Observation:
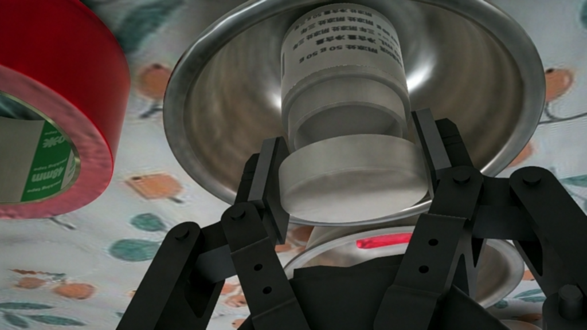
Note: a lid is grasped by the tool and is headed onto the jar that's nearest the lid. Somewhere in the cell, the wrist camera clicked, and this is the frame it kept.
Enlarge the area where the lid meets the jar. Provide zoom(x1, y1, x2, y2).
zoom(210, 60, 420, 270)
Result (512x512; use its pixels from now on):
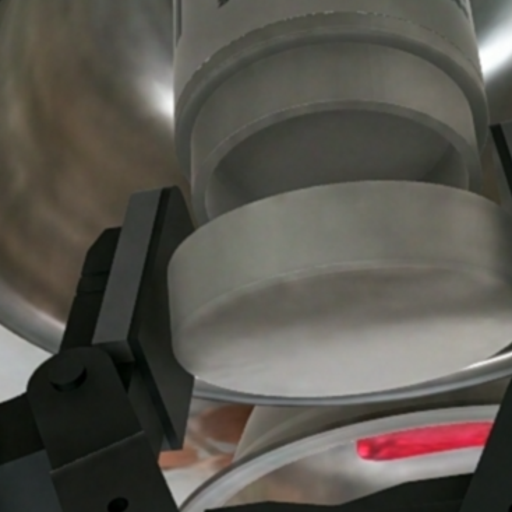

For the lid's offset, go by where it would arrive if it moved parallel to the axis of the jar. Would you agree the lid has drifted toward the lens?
No

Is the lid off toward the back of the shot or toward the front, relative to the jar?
Toward the back

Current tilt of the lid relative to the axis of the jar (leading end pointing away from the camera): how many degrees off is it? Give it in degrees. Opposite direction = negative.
-12.1

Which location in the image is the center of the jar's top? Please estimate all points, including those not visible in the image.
(336, 198)

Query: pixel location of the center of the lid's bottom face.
(341, 261)

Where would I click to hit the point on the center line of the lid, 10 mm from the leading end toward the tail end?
(349, 325)

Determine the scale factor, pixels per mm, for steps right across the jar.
6.8

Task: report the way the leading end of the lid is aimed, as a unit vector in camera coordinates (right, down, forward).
[-0.07, -0.91, 0.41]

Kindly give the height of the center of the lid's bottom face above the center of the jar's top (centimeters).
0.9 cm

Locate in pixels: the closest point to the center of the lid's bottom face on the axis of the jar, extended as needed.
(341, 249)

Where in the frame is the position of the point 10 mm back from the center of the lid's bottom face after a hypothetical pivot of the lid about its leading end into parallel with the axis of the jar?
(346, 318)

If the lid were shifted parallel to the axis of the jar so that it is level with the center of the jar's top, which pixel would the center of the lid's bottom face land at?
(336, 211)
